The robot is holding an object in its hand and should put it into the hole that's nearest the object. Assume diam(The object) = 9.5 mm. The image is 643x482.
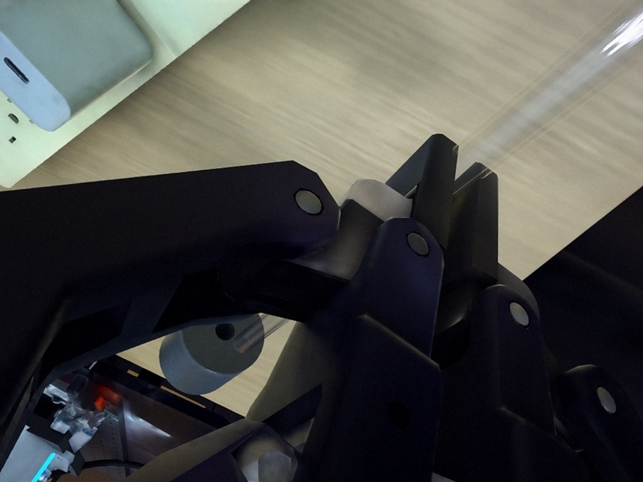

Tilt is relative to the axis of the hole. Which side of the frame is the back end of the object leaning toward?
Left
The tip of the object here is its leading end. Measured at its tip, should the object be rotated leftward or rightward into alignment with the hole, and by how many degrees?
Leftward, 4°
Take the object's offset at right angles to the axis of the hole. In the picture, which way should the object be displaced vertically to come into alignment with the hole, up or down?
Up
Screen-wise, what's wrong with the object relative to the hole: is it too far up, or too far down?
It's too far down on the screen.
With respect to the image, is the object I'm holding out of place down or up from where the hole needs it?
down
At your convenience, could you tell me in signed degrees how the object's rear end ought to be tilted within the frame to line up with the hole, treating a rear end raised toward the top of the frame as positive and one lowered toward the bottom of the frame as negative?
+5°
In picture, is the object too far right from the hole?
Yes
